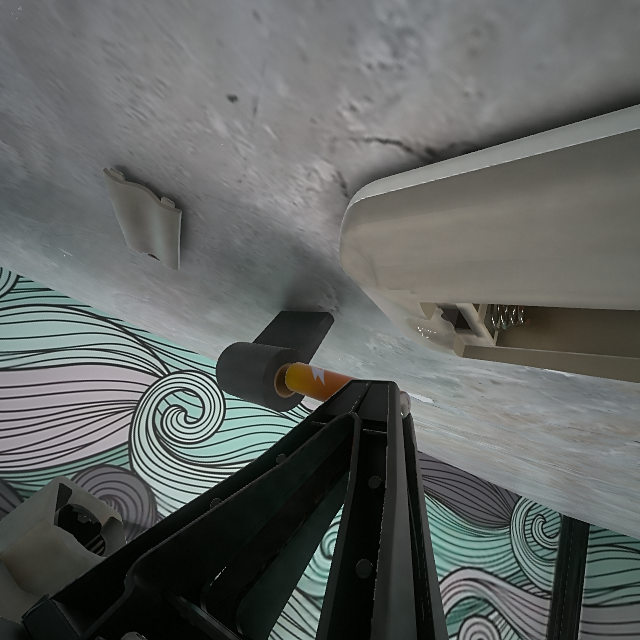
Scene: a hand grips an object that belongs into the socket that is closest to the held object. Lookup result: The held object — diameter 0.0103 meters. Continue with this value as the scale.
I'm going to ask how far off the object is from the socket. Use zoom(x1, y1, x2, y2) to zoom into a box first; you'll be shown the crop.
zoom(220, 350, 350, 480)
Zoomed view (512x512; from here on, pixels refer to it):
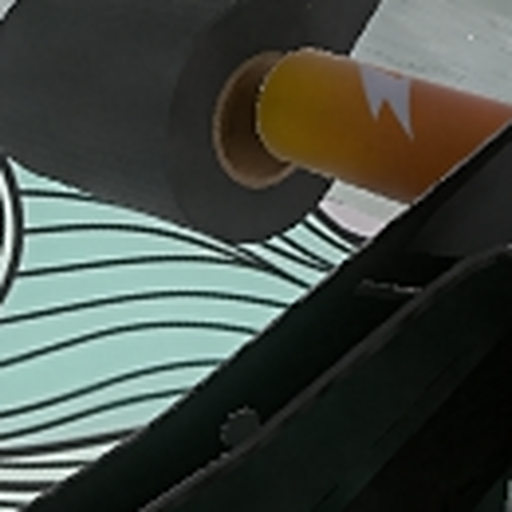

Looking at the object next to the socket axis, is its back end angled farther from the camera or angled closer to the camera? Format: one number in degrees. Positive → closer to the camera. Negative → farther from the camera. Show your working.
If it were straight, the object would be seen about 43° from end-on
It's seen about 44° from end-on
Its back end leans 44 - 43 = 1° farther from the camera, so its leading end points closer to the camera
So: -1

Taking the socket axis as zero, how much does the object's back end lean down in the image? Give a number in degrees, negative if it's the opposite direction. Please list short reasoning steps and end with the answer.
Leading end at (295, 102)
20 mm back along its center line: (461, 156)
If it were straight, that would be at (460, 140)
The difference has a component of 14.9 px down in the image
At about 12.68 px/mm, that's 14.9 / 12.68 = 1.2 mm
Its back end leans asin(1.2 / 20) = 3° that way, so its leading end points up in the image
So: 3

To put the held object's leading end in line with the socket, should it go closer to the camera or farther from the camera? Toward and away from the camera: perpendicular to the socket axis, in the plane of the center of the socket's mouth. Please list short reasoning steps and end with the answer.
Leading end at (295, 102), socket at (267, 119)
Gap along the axis ≈ 6.1 mm
Pushed straight in, it lands at (251, 93)
Its miss has a component of 21.4 px closer to the camera
Scale that way ≈ 7.99 px/mm
Offset = 21.4 / 7.99 = 2.7 mm
So: Farther

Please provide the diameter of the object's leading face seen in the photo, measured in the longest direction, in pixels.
115 px

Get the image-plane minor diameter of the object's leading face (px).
81 px

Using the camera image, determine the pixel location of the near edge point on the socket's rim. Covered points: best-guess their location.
(222, 109)

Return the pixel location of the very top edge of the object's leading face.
(311, 47)

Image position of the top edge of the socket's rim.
(281, 61)

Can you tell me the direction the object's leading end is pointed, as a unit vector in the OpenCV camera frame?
[-0.72, -0.10, 0.69]

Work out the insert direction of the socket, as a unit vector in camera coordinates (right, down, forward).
[-0.71, -0.04, 0.70]

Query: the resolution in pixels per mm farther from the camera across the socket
7.9

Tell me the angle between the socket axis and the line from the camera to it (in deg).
42 degrees
